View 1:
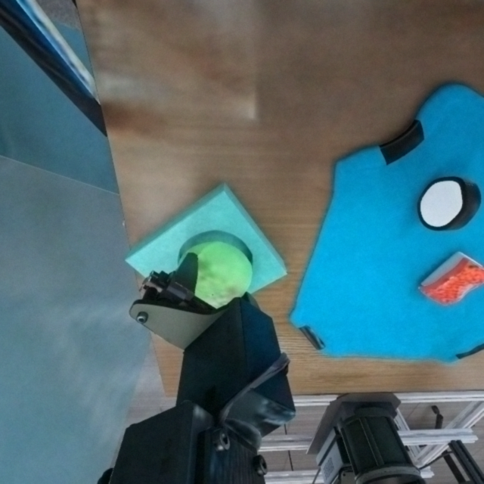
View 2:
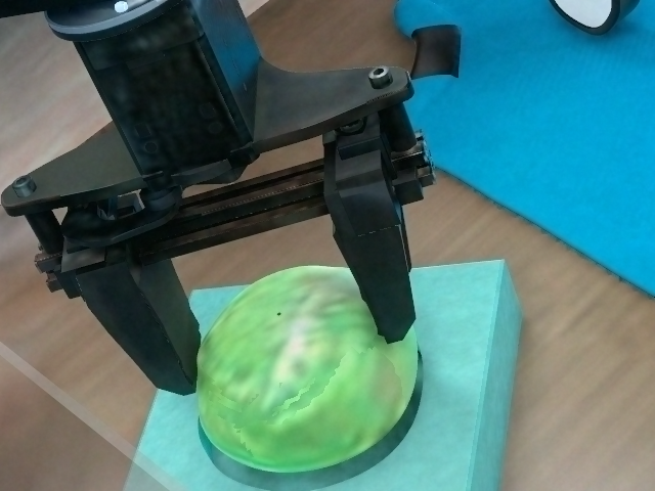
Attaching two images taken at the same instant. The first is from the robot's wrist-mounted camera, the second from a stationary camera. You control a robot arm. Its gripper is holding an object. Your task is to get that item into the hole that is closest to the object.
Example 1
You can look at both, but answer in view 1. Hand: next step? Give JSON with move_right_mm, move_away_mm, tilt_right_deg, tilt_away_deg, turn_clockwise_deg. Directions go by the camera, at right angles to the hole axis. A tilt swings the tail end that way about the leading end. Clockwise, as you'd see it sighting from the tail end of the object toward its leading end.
{"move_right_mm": -0.4, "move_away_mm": -3.6, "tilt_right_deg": 1, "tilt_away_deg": 0, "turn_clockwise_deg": 0}

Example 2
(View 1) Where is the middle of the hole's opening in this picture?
(215,264)

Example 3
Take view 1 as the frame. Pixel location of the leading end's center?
(214,272)

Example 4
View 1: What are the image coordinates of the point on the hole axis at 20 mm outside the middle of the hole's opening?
(213,278)

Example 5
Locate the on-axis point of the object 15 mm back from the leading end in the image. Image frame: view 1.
(213,283)

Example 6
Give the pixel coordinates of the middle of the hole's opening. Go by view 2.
(311,394)

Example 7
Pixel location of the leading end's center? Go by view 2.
(312,382)

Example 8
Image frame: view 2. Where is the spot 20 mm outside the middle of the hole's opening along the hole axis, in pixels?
(287,345)

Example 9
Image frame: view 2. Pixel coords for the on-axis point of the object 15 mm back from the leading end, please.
(292,345)

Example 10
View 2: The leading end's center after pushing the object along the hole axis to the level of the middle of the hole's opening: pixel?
(320,399)

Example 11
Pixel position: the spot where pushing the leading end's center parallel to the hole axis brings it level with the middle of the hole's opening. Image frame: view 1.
(215,267)
